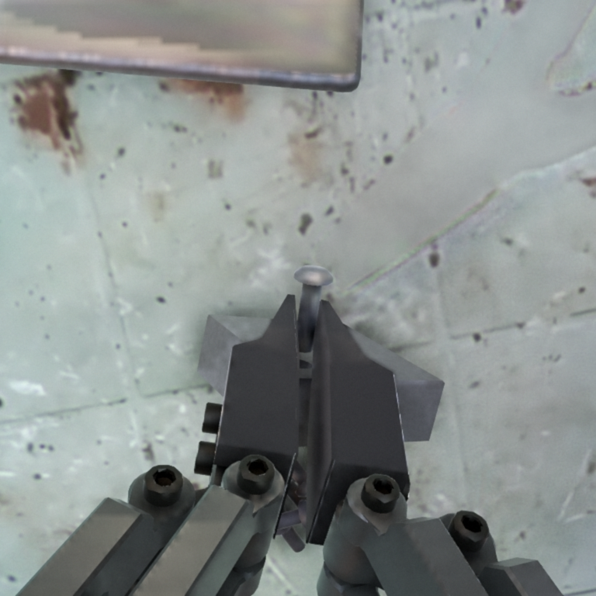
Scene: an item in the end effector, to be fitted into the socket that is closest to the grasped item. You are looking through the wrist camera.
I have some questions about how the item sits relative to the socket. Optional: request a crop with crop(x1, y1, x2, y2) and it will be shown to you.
crop(210, 220, 380, 390)
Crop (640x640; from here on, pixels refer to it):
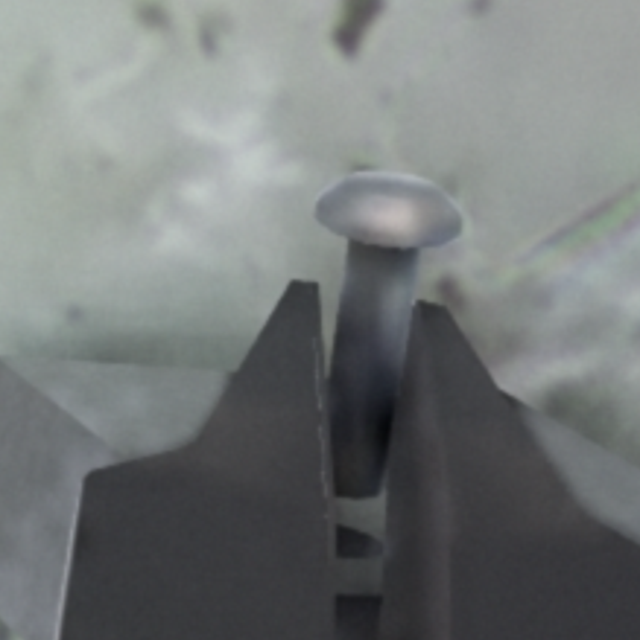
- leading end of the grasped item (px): (348,484)
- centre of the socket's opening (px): (329,538)
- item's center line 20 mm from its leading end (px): (394,187)
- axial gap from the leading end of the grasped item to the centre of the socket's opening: 2 mm
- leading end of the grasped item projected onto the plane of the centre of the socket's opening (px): (341,517)

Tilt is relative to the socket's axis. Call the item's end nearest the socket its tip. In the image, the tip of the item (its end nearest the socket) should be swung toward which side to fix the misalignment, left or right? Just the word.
left

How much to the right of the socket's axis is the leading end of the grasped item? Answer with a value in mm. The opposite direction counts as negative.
0

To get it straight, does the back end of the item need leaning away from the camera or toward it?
Away from the camera

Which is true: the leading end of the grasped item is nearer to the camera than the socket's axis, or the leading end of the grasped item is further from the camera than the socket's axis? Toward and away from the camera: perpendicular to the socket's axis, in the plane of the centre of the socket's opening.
further

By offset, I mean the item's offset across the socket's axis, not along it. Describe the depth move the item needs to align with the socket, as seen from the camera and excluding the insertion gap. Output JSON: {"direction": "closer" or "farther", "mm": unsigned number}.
{"direction": "closer", "mm": 5}
